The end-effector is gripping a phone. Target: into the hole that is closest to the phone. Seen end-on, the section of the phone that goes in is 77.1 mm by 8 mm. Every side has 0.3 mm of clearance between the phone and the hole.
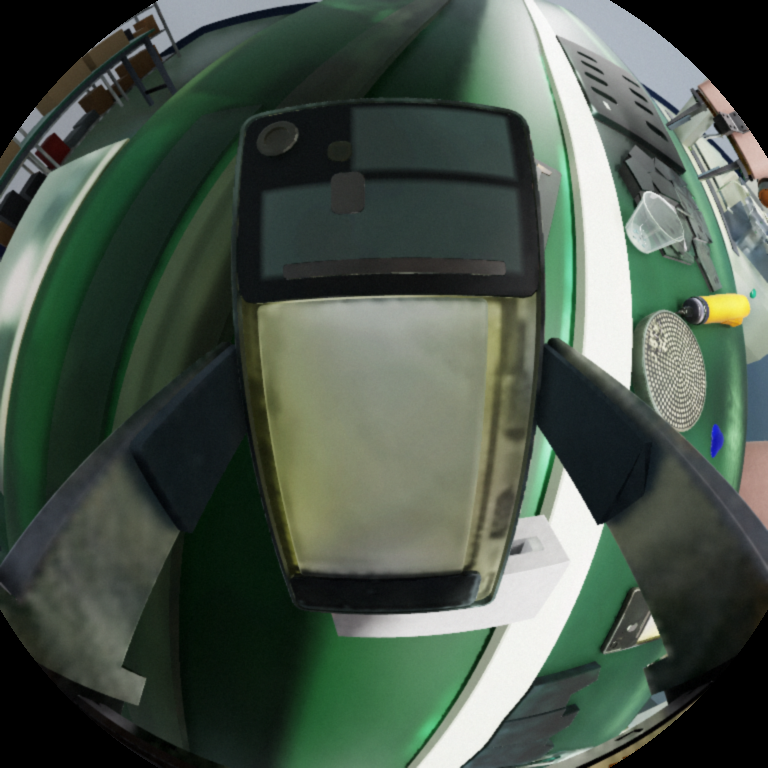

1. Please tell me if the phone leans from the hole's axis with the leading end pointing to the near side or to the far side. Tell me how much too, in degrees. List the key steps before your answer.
If it were straight, the phone would be seen about 29° from end-on
It's seen about 35° from end-on
Its rear end leans 35 - 29 = 6° to the far side, so its leading end points to the near side
Final answer: Near side, 6°
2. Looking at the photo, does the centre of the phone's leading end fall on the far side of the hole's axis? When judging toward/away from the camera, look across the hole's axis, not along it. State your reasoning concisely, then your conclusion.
Leading end at (394, 607), hole at (455, 555)
Gap along the axis ≈ 3.6 mm
Pushed straight in, it lands at (394, 611)
Its miss has a component of 63.6 px to the near side
Scale that way ≈ 1.83 px/mm
Offset = 63.6 / 1.83 = 34.8 mm
Final answer: No
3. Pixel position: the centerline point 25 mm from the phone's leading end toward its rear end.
(394, 567)
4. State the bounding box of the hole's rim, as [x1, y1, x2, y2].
[370, 538, 533, 566]
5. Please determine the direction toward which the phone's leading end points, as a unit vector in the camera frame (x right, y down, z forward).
[0.02, 0.97, 0.24]
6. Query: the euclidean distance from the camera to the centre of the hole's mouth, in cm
15.1 cm
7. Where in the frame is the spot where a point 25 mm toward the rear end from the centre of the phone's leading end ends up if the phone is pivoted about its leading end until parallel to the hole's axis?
(396, 573)
